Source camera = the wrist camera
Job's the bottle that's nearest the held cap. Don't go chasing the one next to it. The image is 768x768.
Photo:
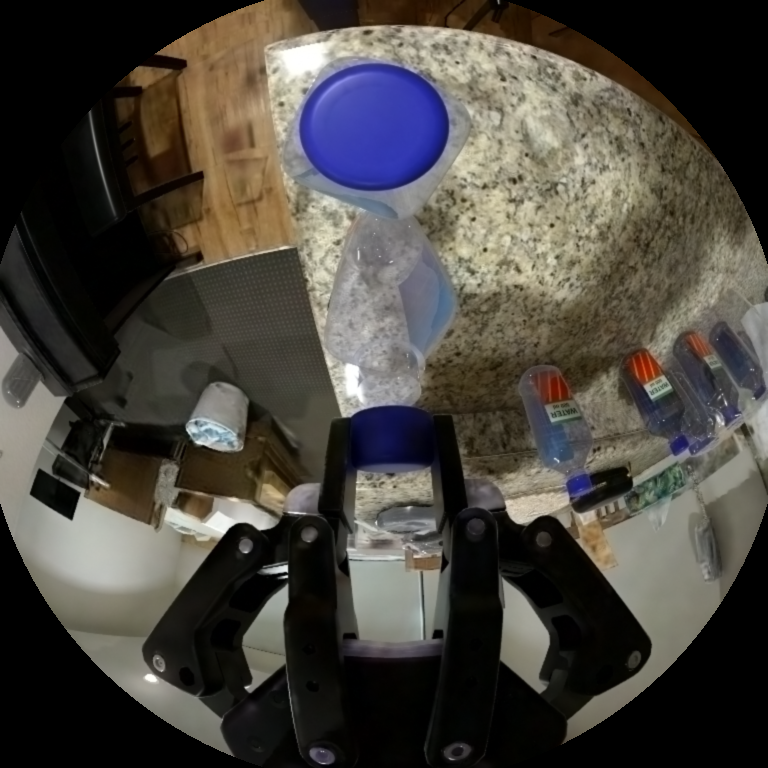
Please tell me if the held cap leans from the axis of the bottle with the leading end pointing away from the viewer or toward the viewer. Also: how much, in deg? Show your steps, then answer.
If it were straight, the held cap would be seen about 57° from end-on
It's seen about 72° from end-on
Its tail end leans 72 - 57 = 15° away from the viewer, so its leading end points toward the viewer
Answer: toward, 15 deg

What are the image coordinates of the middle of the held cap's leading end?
(391, 419)

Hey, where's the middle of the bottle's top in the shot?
(389, 393)

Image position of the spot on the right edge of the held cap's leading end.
(432, 418)

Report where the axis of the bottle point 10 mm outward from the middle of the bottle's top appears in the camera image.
(390, 413)

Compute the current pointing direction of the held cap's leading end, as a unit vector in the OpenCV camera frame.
[-0.02, -0.90, 0.43]

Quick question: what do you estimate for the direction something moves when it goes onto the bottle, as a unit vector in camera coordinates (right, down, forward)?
[-0.02, -0.76, 0.65]

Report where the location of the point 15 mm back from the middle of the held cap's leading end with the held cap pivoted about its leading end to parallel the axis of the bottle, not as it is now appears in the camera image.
(392, 456)

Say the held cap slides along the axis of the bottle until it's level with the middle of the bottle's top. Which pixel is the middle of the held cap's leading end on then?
(390, 393)

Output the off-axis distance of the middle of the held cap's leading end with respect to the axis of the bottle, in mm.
0.4 mm
